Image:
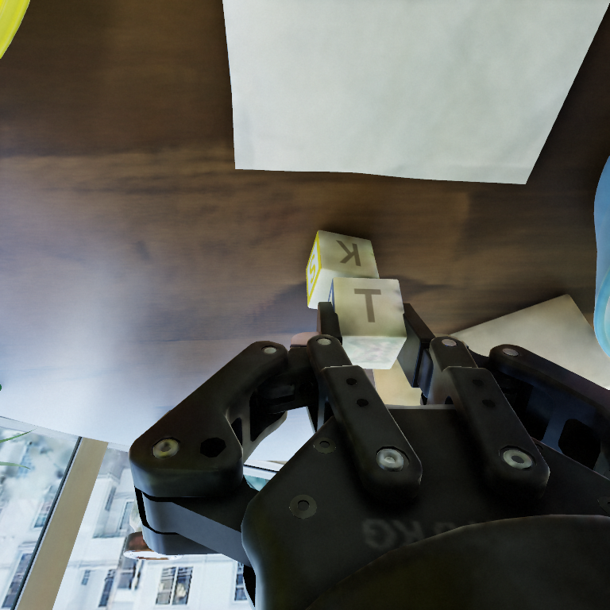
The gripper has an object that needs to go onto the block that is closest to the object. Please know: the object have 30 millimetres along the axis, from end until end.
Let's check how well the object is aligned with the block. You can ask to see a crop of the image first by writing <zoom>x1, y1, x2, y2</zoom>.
<zoom>300, 250, 470, 420</zoom>
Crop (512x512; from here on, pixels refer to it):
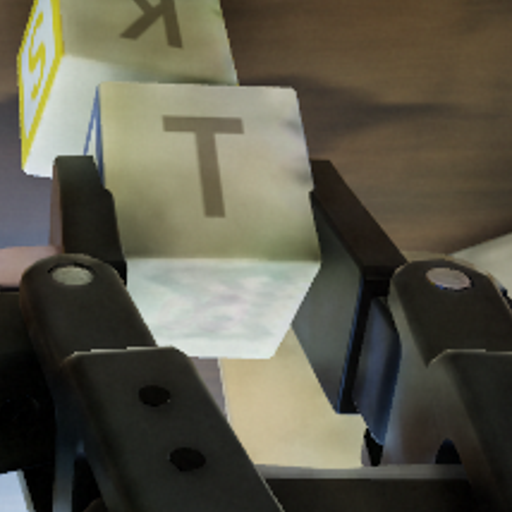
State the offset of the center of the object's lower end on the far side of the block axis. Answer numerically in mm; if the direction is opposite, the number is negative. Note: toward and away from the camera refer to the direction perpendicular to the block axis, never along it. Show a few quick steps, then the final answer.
Leading end at [178, 141], block at [126, 132]
Gap along the axis ≈ 5.2 mm
Pushed straight on, it lands at [174, 118]
Its miss has a component of 8.5 px towards the camera
Scale that way ≈ 4.21 px/mm
Offset = 8.5 / 4.21 = 2.0 mm
Final answer: -2.0
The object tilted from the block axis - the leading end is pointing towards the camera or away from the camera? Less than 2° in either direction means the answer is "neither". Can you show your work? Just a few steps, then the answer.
If it were straight, the object would be seen about 48° from end-on
It's seen about 54° from end-on
Its tail end leans 54 - 48 = 6° away from the camera, so its leading end points towards the camera
Final answer: Towards
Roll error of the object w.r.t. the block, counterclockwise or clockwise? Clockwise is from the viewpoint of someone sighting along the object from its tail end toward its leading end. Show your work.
Across its leading end, its midline runs from [84, 138] to [271, 145]
Matched to the block, that would run from [87, 129] to [266, 153]
So it's rolled about 9° counterclockwise
Final answer: Counterclockwise
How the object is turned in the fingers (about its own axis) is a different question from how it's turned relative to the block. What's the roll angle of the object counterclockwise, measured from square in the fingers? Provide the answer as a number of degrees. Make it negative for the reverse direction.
-1
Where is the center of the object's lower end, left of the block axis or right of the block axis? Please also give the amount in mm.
8.0 mm right
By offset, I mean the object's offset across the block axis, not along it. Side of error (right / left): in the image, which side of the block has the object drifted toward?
Right
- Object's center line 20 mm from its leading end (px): [190, 250]
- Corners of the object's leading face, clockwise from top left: [96, 76], [297, 85], [248, 198], [73, 192]
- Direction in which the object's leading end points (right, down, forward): [-0.01, -0.81, 0.58]
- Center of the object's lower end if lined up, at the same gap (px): [129, 156]
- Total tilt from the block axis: 6°
